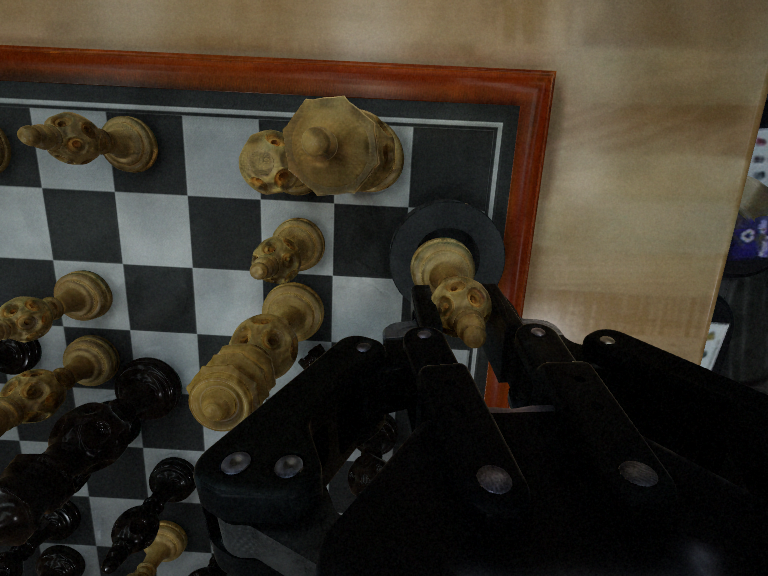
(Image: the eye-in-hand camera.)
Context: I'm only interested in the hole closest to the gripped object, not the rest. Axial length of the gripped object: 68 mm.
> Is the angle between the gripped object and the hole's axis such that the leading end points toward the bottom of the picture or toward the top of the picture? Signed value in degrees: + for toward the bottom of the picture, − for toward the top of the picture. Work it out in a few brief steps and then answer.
Leading end at (441, 266)
50 mm back along its center line: (464, 316)
If it were straight, that would be at (455, 297)
The difference has a component of 18.7 px toward the bottom of the picture
At about 2.79 px/mm, that's 18.7 / 2.79 = 6.7 mm
Its back end leans asin(6.7 / 50) = 8° that way, so its leading end points toward the top of the picture
Final answer: -8
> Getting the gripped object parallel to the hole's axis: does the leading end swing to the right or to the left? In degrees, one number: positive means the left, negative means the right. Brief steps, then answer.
Leading end at (441, 266)
50 mm back along its center line: (464, 316)
If it were straight, that would be at (455, 297)
The difference has a component of 10.2 px to the right
At about 2.93 px/mm, that's 10.2 / 2.93 = 3.5 mm
Its back end leans asin(3.5 / 50) = 4° that way, so its leading end points to the left
Final answer: -4
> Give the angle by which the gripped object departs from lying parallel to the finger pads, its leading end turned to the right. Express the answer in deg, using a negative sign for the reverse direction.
0
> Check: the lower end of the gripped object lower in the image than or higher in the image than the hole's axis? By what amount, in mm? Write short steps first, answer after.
Leading end at (441, 266), hole at (447, 260)
Gap along the axis ≈ 22.2 mm
Pushed straight in, it lands at (436, 257)
Its miss has a component of 2.6 px toward the top of the picture
Scale that way ≈ 1.96 px/mm
Offset = 2.6 / 1.96 = 1.3 mm
Final answer: higher, 1.3 mm
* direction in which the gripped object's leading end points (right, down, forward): [-0.04, -0.38, 0.92]
